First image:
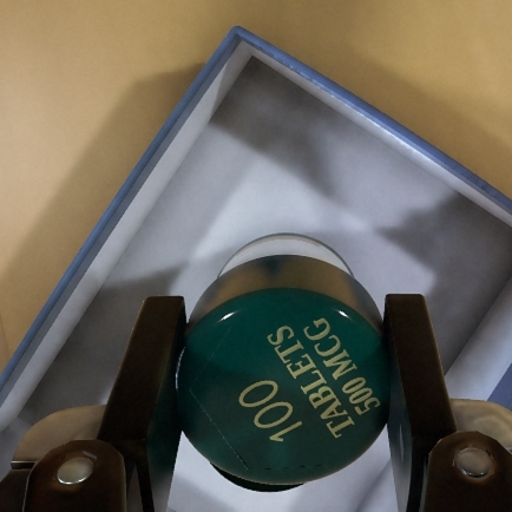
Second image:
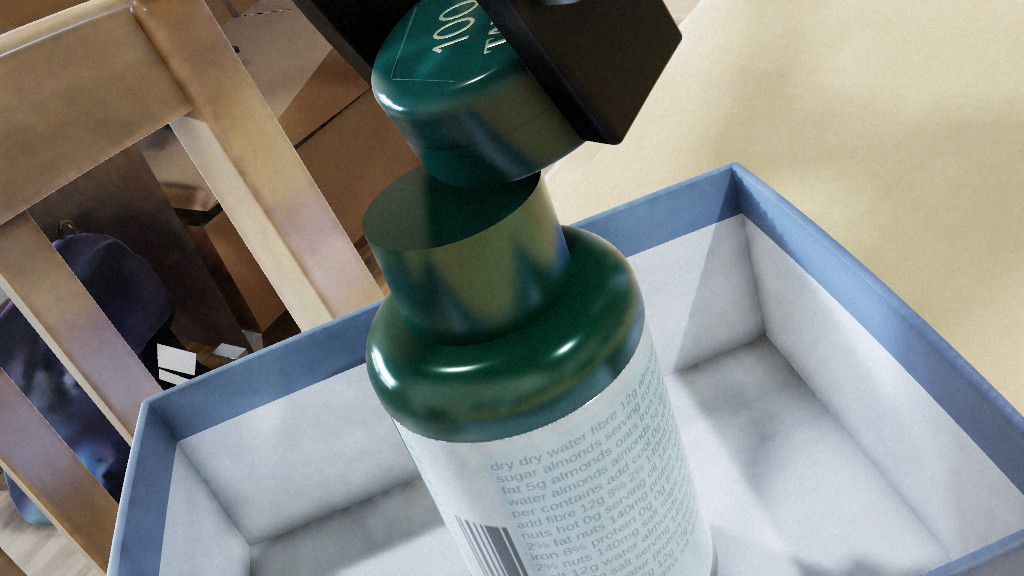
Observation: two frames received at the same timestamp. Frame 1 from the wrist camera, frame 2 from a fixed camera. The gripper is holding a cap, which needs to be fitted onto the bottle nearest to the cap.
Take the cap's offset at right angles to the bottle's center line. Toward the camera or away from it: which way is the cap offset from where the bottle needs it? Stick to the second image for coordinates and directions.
Away
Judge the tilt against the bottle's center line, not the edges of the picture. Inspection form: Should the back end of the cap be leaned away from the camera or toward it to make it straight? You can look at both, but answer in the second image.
The back end should be leaned 7.9° away from the camera.
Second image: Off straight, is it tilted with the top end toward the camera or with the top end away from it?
Top toward
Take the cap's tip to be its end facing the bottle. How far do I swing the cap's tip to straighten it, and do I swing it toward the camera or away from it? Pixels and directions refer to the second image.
7.9°, toward the camera
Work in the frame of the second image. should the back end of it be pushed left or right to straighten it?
right
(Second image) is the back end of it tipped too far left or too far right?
left
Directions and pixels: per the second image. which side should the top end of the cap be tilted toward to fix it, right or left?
right
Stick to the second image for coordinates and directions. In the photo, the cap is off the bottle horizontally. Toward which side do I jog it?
The left side
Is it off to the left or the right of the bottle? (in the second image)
right
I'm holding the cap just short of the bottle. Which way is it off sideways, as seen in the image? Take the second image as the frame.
Right.
